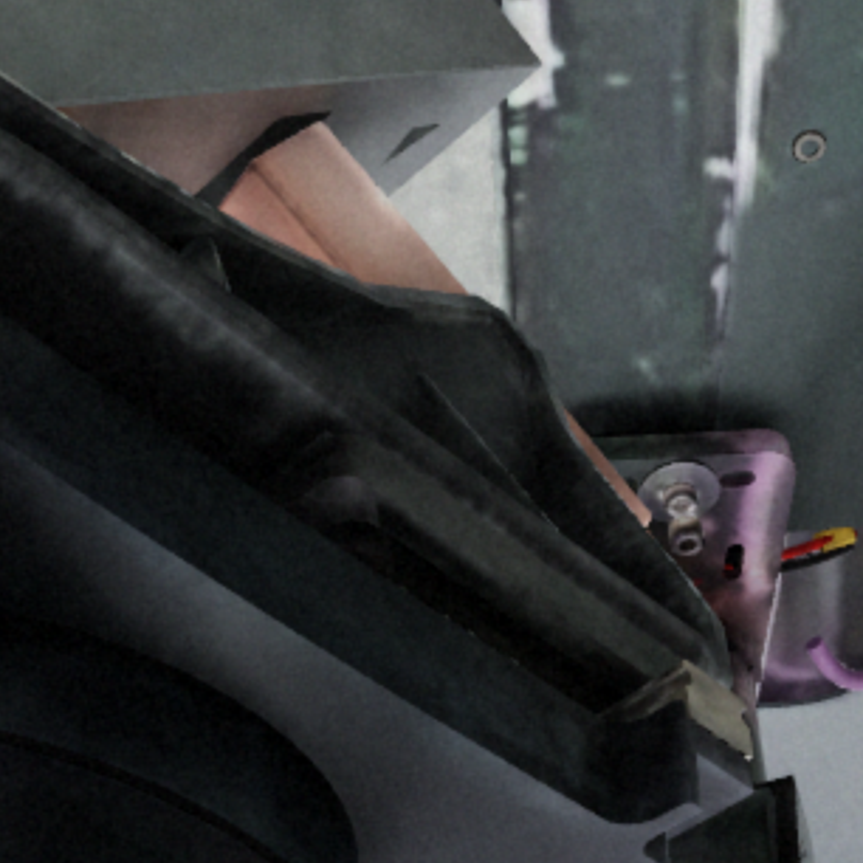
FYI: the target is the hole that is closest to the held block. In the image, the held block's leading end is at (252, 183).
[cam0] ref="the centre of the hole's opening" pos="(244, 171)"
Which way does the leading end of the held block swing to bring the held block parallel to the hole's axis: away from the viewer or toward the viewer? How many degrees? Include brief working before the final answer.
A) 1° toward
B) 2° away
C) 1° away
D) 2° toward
If it were straight, the held block would be seen about 77° from end-on
It's seen about 79° from end-on
Its rear end leans 79 - 77 = 2° away from the viewer, so its leading end points toward the viewer
=> B
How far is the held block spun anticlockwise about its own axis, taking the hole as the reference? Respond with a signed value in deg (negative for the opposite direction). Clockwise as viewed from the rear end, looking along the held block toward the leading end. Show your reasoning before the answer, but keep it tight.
Across its leading end, its midline runs from (217, 205) to (286, 162)
Matched to the hole, that would run from (228, 191) to (275, 175)
So it's rolled about 25° anticlockwise
=> 25
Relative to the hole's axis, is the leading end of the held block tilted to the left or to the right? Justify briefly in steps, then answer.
Leading end at (252, 183)
10 mm back along its center line: (295, 234)
If it were straight, that would be at (290, 237)
The difference has a component of 5.4 px to the right
At about 6.76 px/mm, that's 5.4 / 6.76 = 0.8 mm
Its rear end leans asin(0.8 / 10) = 5° that way, so its leading end points to the left
=> Left
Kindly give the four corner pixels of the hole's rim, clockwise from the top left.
(153, 233), (279, 117), (334, 110), (214, 218)
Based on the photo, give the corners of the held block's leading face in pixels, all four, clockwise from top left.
(250, 158), (321, 116), (254, 205), (186, 247)
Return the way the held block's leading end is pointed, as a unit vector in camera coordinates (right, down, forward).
[-0.62, -0.75, 0.22]
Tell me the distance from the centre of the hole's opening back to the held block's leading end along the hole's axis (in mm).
2.2 mm
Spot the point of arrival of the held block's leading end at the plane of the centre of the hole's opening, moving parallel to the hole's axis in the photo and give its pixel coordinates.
(244, 172)
